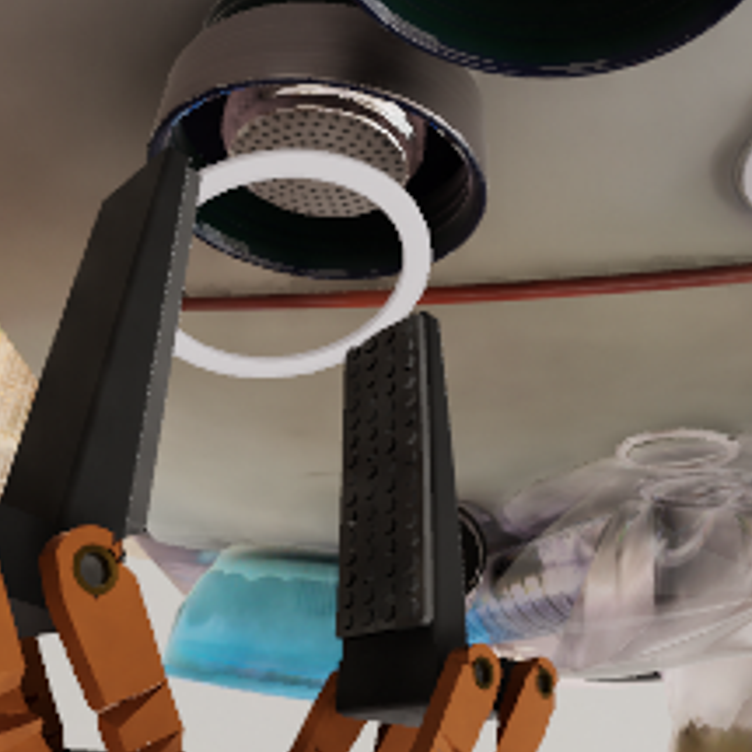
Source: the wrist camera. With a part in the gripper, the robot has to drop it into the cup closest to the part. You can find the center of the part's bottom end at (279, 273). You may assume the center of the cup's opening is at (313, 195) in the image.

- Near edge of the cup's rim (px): (332, 88)
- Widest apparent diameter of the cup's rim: 327 px
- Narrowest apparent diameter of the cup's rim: 186 px
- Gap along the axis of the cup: 16.1 mm
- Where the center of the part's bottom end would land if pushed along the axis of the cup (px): (291, 204)

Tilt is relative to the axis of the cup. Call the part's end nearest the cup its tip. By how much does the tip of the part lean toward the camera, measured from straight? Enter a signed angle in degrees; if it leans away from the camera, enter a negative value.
-19°

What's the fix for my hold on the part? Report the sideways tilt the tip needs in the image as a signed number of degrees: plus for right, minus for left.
13°

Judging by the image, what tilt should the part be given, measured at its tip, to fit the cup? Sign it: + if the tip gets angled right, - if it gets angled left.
13°

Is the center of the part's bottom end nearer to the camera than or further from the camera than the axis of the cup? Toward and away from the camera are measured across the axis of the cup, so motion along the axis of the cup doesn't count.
Further

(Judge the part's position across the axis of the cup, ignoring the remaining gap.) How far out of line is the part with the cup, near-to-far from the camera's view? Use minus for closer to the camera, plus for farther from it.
+4.2 mm

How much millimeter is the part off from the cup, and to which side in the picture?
4.2 mm to the left
